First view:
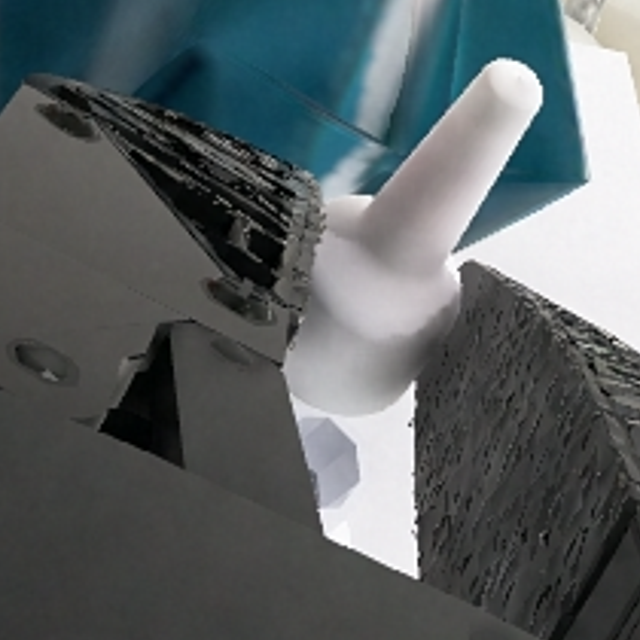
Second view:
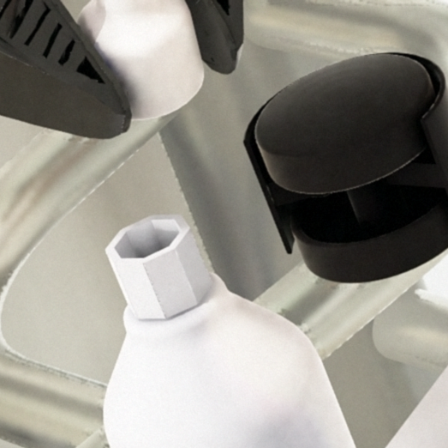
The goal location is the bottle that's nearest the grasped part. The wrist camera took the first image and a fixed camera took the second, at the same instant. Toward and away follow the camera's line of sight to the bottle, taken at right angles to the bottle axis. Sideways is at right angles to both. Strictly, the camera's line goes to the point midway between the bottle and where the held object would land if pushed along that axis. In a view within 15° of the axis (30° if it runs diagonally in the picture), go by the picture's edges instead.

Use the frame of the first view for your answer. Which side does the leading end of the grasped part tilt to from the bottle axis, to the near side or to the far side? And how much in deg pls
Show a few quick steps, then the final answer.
If it were straight, the grasped part would be seen about 35° from end-on
It's seen about 45° from end-on
Its rear end leans 45 - 35 = 10° to the far side, so its leading end points to the near side
Answer: near side, 10°

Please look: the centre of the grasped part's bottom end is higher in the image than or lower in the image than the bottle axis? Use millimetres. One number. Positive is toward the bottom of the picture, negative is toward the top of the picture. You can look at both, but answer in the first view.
-9.1

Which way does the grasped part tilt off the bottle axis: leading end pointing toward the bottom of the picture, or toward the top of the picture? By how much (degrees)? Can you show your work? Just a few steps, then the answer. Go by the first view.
Leading end at x=327, y=343
30 mm back along its center line: x=457, y=163
If it were straight, that would be at x=461, y=218
The difference has a component of 46.1 px toward the top of the picture
At about 10.52 px/mm, that's 46.1 / 10.52 = 4.4 mm
Its rear end leans asin(4.4 / 30) = 8° that way, so its leading end points toward the bottom of the picture
Answer: down, 8°

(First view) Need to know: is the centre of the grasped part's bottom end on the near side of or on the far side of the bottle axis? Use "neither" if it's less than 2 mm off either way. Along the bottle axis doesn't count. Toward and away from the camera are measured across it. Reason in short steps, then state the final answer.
The first view: leading end at x=327, y=343, bottle at x=317, y=461
The second view: leading end at x=146, y=87, bottle at x=147, y=238
Let g be the gap along the axis, d the offset away from the first view's camera, and s the offset downward in the first view
s ≈ -9.1 mm
In the first view it looks 8.2 mm out along the axis: 0.53 g + 0.85 d + 0.04 s = 8.2
In the second view it looks 22.7 mm out along the axis: 0.88 g - 0.47 d + 0.02 s = 22.7
Solving: g = 23.5 mm, d = -4.6 mm
Answer: near side
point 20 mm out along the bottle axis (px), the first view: x=393, y=399
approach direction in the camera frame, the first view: [-0.44, 0.56, 0.70]
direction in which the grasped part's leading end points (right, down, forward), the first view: [-0.44, 0.71, 0.54]
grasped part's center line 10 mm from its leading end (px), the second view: x=135, y=37
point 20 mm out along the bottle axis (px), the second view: x=105, y=138
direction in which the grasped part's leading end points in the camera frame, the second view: [0.15, 0.75, 0.64]
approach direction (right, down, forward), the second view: [0.32, 0.79, 0.51]
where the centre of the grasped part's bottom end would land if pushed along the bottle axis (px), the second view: x=194, y=206
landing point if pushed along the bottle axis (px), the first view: x=242, y=422

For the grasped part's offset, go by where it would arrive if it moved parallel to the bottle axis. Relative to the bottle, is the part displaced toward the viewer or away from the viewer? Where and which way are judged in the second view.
Away from the viewer

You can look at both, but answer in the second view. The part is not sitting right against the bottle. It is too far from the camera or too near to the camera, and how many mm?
Too far from the camera, by 4.2 mm.

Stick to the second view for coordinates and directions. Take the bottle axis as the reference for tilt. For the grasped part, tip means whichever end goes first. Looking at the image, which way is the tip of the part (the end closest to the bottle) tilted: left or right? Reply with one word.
left
